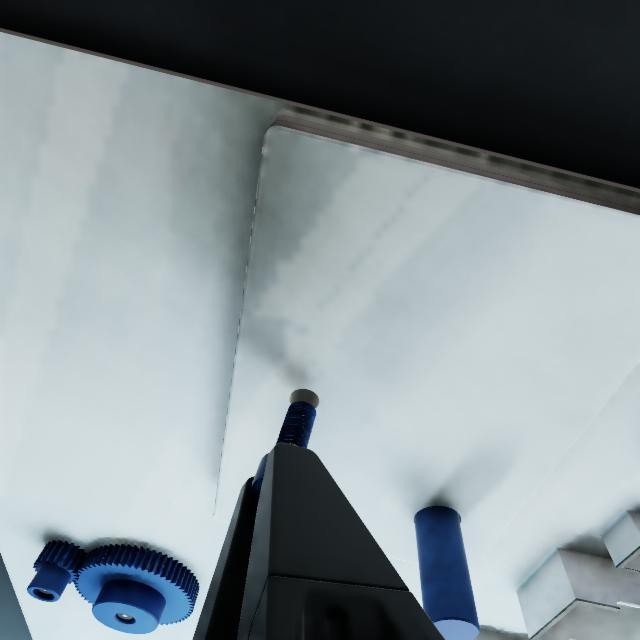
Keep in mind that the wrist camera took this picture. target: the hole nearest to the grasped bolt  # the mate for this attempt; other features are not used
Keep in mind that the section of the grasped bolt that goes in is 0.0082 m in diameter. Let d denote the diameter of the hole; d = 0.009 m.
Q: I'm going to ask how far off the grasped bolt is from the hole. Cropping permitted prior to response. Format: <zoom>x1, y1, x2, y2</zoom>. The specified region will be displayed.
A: <zoom>270, 350, 390, 470</zoom>
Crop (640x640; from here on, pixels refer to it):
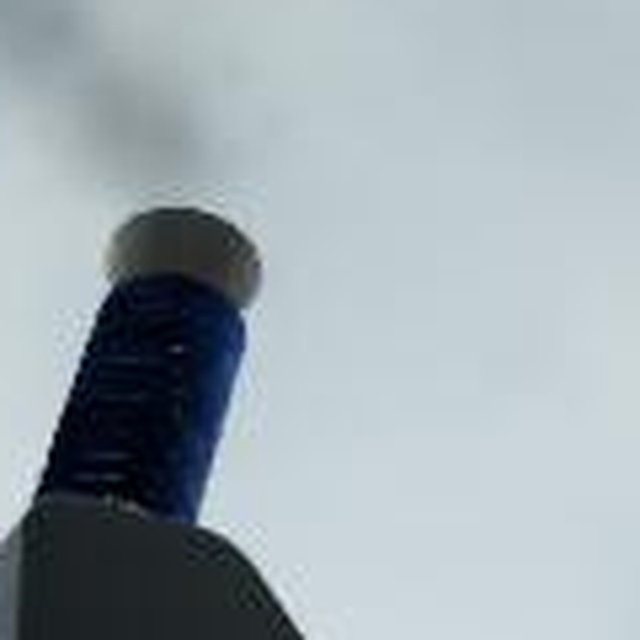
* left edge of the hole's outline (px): [104, 254]
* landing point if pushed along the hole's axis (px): [188, 238]
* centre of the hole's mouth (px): [182, 268]
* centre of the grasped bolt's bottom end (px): [173, 325]
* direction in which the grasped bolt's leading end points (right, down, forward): [0.19, -0.52, 0.83]
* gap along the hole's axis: 6.8 mm

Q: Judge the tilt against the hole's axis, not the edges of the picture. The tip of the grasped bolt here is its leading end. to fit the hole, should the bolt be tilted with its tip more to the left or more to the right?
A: left

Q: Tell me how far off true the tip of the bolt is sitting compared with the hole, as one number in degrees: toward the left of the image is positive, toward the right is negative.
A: -6°
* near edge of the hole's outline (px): [192, 210]

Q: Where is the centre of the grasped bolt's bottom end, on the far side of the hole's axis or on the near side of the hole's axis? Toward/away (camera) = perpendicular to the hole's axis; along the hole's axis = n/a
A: near side

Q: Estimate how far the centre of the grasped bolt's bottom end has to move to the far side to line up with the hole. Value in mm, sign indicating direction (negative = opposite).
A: 2.4
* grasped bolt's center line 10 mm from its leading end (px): [129, 463]
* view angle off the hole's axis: 44°
